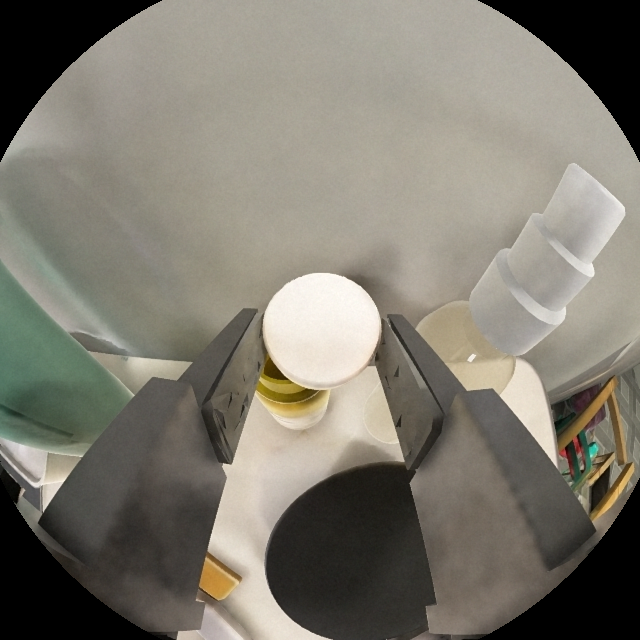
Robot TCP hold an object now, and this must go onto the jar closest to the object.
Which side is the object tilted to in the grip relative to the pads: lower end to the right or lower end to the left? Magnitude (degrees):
0°

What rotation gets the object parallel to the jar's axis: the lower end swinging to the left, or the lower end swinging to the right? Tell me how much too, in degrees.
2° left

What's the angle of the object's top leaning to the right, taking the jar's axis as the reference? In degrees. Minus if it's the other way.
-2

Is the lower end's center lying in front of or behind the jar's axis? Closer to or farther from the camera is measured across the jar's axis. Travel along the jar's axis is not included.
In front

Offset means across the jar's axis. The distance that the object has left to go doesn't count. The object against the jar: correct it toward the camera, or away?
away

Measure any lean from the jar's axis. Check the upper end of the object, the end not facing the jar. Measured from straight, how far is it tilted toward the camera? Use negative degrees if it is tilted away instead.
14°

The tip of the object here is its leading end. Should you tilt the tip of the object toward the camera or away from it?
toward

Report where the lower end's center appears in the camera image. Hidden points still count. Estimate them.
(321, 338)

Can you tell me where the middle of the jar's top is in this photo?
(285, 347)

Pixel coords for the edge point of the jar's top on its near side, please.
(287, 384)

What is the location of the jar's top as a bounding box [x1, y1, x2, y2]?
[247, 315, 323, 383]

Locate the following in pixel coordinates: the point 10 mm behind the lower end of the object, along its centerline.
(322, 328)

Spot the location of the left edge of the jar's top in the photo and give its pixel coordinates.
(246, 350)

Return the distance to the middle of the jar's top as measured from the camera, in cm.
8.2 cm

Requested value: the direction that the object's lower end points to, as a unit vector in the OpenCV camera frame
[-0.02, 0.33, 0.94]

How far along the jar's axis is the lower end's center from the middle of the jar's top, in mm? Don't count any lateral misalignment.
7.3 mm

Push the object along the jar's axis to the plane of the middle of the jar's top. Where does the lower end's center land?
(320, 348)
